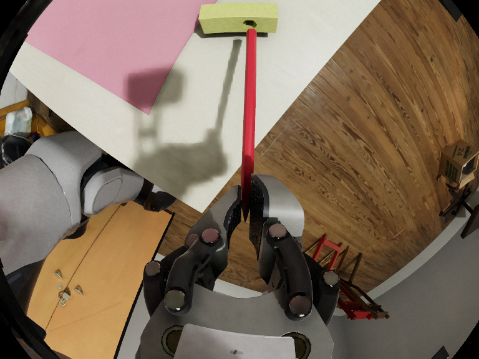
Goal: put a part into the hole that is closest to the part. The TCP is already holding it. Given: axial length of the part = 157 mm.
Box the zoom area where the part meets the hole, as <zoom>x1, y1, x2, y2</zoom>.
<zoom>200, 0, 300, 100</zoom>
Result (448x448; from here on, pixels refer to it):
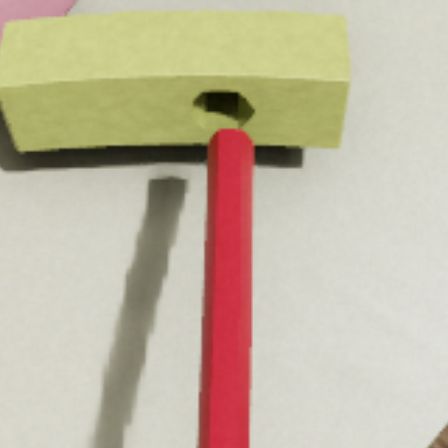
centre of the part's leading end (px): (230, 141)
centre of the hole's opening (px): (220, 111)
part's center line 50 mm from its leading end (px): (226, 352)
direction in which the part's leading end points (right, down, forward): [0.04, -1.00, -0.03]
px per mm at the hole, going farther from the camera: 3.1
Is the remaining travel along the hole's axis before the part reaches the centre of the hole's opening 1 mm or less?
no
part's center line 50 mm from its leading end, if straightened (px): (226, 355)
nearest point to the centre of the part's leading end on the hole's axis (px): (220, 146)
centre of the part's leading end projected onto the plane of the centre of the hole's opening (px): (231, 106)
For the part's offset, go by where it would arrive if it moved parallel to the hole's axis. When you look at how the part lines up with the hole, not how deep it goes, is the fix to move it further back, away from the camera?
Yes
